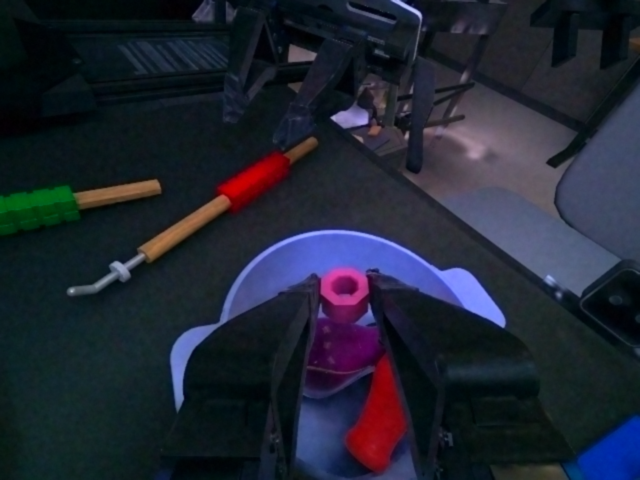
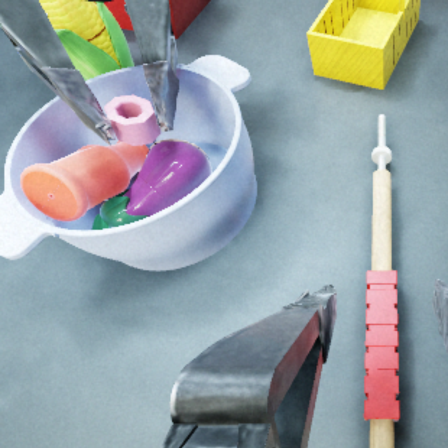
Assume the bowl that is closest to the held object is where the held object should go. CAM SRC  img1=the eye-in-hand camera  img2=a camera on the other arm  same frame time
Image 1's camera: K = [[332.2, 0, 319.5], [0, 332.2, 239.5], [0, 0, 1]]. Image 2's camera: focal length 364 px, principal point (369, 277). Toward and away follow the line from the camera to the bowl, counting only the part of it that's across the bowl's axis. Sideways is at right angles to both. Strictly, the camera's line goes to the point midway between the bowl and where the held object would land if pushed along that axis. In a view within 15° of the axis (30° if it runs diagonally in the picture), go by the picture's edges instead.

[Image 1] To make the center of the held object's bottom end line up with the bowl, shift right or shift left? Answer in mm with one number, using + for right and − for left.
9.9
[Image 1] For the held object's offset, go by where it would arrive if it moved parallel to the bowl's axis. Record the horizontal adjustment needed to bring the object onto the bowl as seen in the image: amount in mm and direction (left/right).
9.9 mm right
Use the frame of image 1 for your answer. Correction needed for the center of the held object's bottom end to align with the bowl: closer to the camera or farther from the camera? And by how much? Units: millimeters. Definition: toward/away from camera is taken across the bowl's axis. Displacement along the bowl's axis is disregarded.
2.0 mm closer
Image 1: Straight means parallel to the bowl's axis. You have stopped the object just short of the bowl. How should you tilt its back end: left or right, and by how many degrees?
Right, 15°
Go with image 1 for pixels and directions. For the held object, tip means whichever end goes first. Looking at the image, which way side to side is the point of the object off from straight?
Right
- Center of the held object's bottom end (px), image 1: (344, 304)
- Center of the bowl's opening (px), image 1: (359, 324)
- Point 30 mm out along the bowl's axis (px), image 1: (380, 285)
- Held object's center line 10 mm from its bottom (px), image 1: (344, 290)
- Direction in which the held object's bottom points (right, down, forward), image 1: [0.06, 0.75, 0.66]
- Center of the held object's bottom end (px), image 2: (138, 131)
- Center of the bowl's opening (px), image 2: (126, 138)
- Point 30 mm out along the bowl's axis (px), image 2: (84, 88)
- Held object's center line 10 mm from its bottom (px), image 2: (131, 114)
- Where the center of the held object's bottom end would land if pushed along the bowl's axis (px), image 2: (144, 139)
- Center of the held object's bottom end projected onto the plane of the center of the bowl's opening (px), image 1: (341, 311)
